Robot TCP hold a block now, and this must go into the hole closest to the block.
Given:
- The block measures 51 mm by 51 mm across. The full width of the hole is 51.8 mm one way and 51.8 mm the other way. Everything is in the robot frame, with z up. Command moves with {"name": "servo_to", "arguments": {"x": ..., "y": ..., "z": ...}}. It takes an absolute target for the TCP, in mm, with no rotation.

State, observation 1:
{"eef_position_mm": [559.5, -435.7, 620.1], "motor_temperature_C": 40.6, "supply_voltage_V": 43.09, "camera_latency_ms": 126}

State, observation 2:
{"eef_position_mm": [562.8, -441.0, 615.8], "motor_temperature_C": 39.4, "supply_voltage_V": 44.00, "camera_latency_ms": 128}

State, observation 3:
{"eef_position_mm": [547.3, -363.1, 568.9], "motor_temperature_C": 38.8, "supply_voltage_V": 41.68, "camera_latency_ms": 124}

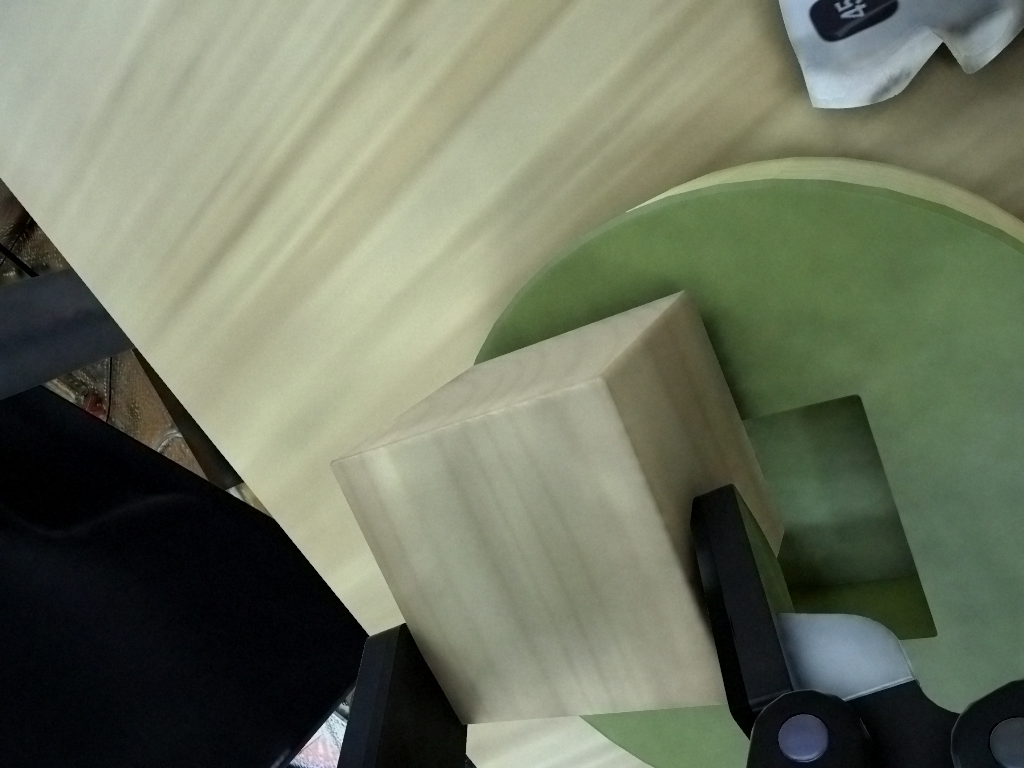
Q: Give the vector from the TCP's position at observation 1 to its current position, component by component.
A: [-12.2, 72.6, -51.2]

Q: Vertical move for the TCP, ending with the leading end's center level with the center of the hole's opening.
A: {"name": "servo_to", "arguments": {"x": 547.3, "y": -363.1, "z": 563.4}}

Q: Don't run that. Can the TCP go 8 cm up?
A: {"name": "servo_to", "arguments": {"x": 547.3, "y": -363.1, "z": 648.9}}
